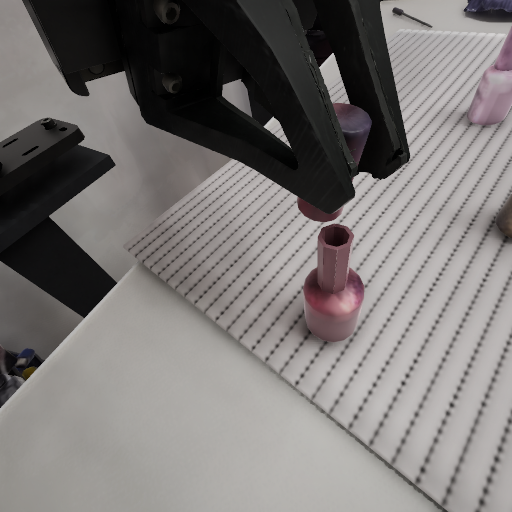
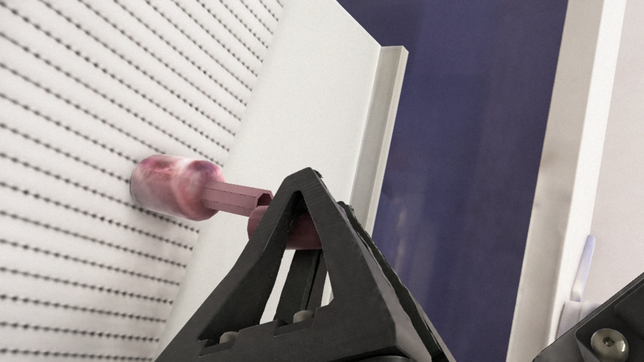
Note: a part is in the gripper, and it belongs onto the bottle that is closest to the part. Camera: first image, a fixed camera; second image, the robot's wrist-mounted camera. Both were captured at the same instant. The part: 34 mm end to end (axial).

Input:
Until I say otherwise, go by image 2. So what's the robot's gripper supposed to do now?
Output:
Tilt the part's rear end 11 degrees down in the image, pivoting on its leading end. Shift the part 8.9 mm up in the image and 6.2 mm away from the camera. Then slide it straight on.
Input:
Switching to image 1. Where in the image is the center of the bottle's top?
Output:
(335, 236)
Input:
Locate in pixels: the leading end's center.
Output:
(319, 206)
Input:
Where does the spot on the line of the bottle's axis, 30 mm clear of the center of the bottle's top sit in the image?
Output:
(341, 162)
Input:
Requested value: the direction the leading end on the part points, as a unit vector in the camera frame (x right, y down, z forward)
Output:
[-0.01, 0.55, 0.84]
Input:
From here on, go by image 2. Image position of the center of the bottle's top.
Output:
(264, 204)
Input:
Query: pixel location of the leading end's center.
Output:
(260, 228)
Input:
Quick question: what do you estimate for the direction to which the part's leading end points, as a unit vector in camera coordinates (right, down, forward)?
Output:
[-0.84, 0.07, 0.54]
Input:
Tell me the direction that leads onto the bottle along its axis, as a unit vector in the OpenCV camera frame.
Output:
[-0.82, -0.12, 0.56]
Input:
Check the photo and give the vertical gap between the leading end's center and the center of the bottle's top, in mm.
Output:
5.9 mm
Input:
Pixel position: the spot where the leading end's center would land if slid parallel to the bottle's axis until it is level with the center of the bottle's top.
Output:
(248, 225)
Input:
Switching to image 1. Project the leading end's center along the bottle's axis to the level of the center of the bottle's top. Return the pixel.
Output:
(319, 217)
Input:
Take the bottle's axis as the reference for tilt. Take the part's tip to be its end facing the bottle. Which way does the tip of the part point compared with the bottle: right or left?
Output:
Left
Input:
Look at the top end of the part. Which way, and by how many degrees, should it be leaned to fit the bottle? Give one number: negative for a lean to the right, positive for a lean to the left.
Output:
+11°
